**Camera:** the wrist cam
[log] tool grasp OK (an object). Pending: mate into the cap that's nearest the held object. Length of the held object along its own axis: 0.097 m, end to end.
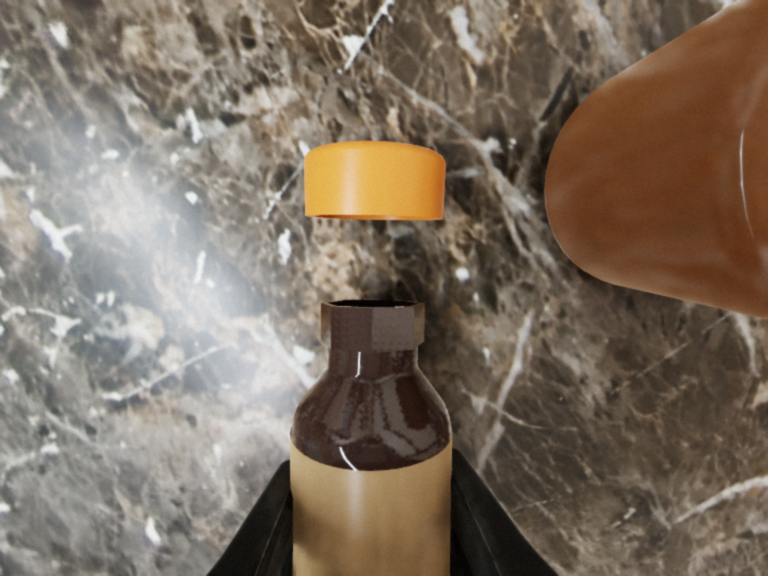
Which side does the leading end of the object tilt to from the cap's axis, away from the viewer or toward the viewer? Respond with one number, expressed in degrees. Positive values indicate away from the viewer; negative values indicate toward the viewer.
8.1
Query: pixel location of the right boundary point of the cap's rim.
x=433, y=219
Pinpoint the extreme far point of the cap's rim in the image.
x=374, y=219
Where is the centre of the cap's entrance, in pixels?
x=374, y=217
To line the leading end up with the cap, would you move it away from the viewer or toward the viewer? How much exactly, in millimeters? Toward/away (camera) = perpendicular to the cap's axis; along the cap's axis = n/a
Hard to tell from this view: probably between 23.0 mm toward and 5.0 mm away. I'd look again from closer, or from another side.
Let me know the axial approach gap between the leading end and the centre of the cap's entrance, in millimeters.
22.1 mm
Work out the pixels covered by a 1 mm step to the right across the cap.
4.1
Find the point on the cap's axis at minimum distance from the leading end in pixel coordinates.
x=373, y=306
